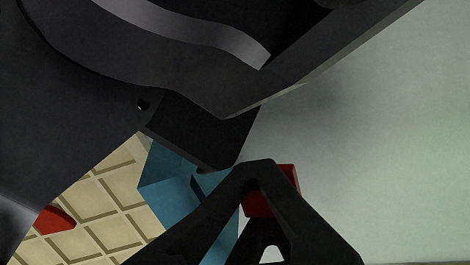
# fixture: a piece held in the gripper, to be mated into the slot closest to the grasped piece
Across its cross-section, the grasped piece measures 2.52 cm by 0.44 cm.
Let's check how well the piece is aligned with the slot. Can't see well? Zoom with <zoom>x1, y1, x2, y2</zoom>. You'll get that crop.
<zoom>160, 85, 340, 265</zoom>
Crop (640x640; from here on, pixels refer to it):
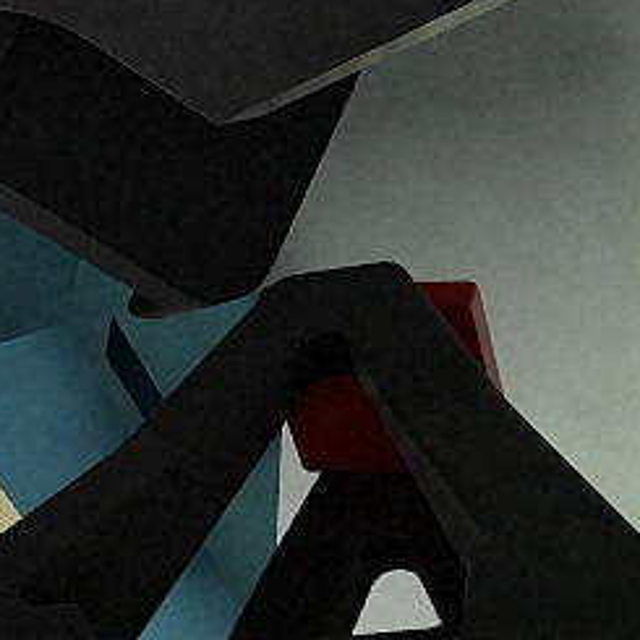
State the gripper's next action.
Swing the piece's rear end 15° toward the top of the picture and 6° away from the viewer, pivoting on its leading end. Turn it 2° anticlockwise, as seen from its rear end. Shift the piece 4.1 mm away from the viewer. Then guide it straight in.
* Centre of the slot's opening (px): (160, 418)
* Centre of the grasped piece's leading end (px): (281, 382)
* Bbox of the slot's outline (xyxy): [104, 315, 209, 517]
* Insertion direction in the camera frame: [-0.92, 0.30, 0.25]
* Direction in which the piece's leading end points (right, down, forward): [-0.93, 0.05, 0.37]
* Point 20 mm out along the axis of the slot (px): (313, 373)
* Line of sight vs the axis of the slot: 69°
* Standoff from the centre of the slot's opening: 17.2 mm
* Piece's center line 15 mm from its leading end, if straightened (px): (403, 346)
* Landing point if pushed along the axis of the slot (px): (148, 421)
